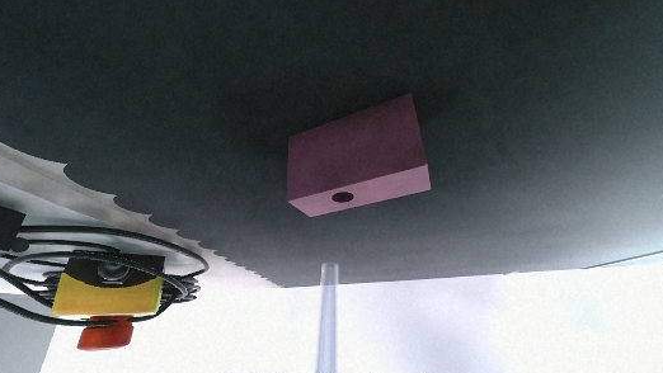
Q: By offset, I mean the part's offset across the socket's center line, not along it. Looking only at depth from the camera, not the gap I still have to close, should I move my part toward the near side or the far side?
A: Toward the far side.

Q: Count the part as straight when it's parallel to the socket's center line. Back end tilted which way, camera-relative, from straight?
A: Toward the camera.

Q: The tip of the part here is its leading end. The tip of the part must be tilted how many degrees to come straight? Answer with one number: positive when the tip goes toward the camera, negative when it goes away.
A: +9.8°

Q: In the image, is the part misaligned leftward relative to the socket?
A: Yes

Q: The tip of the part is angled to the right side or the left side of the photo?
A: It is angled to the right side.
